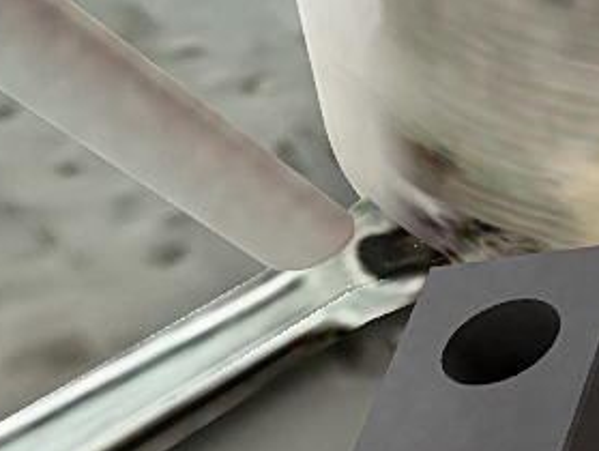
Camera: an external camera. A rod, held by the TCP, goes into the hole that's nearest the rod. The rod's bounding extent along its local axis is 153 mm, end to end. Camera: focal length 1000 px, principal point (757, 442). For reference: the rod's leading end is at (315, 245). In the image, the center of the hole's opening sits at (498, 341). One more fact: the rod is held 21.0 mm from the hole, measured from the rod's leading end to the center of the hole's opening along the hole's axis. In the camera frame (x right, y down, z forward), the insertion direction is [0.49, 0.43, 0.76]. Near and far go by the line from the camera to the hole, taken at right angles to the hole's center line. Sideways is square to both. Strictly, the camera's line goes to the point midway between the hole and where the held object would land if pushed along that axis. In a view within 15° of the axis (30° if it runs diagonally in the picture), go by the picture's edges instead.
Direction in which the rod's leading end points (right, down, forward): [0.49, 0.44, 0.75]
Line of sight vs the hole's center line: 55°
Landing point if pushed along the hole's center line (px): (474, 357)

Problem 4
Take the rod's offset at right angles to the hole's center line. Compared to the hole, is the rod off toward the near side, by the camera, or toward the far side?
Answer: Toward the far side, 1.9 mm.
